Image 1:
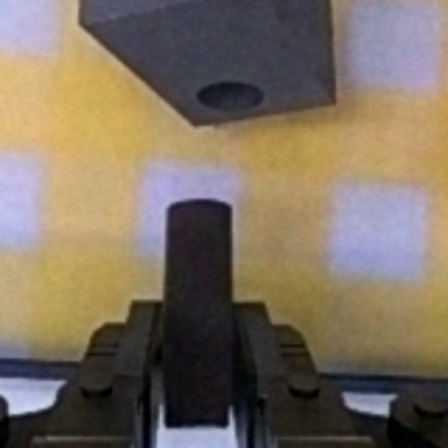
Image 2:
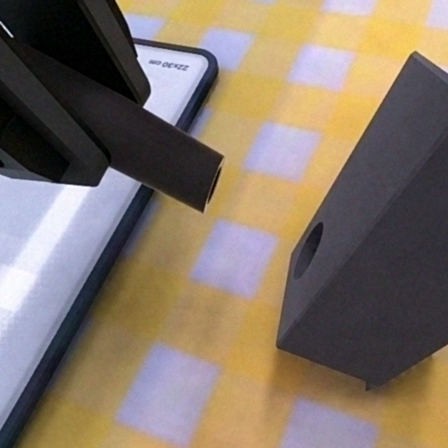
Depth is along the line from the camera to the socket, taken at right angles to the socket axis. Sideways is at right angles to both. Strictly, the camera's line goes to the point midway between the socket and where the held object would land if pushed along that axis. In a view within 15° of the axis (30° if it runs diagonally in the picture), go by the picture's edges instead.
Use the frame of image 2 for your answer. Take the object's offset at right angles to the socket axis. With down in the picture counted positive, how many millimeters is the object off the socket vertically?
-5 mm
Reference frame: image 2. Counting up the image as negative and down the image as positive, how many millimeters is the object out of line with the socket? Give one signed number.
-5 mm
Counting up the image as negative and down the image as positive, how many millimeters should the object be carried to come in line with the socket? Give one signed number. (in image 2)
+5 mm
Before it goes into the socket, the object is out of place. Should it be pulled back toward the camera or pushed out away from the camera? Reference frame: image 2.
Pulled back
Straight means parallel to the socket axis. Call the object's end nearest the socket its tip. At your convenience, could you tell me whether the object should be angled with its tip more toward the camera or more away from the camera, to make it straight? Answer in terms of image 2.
Toward
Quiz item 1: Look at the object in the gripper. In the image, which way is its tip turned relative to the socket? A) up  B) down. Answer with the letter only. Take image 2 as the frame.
B
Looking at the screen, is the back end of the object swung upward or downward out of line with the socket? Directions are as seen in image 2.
upward
